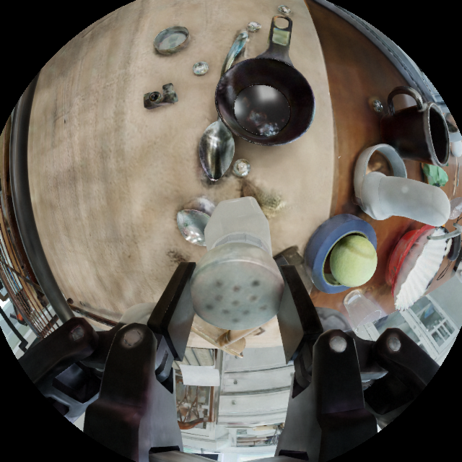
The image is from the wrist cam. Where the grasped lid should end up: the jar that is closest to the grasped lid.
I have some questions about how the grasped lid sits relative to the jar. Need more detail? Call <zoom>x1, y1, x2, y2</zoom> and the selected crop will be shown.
<zoom>170, 210, 320, 360</zoom>
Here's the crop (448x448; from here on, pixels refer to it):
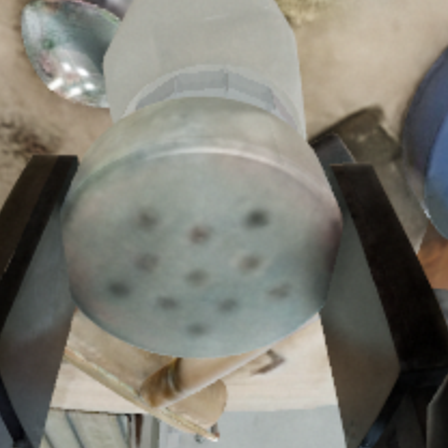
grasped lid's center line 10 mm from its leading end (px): (198, 246)
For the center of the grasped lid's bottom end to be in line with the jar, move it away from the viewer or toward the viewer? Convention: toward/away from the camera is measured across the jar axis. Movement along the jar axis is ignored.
away
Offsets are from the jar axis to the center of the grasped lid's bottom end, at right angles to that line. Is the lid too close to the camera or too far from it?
Too close
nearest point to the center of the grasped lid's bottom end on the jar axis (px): (212, 221)
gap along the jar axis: 14.5 mm
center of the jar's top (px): (211, 173)
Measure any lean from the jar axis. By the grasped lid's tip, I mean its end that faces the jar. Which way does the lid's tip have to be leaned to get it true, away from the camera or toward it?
Toward
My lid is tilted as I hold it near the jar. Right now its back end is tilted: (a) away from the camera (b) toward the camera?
b
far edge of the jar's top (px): (211, 243)
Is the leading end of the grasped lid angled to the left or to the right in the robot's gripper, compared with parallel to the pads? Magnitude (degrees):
0.8° left
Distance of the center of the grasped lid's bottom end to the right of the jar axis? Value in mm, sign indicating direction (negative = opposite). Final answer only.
-2.2
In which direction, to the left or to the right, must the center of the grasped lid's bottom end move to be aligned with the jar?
right
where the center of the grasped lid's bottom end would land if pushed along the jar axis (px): (199, 160)
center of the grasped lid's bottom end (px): (199, 208)
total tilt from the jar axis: 3.3°
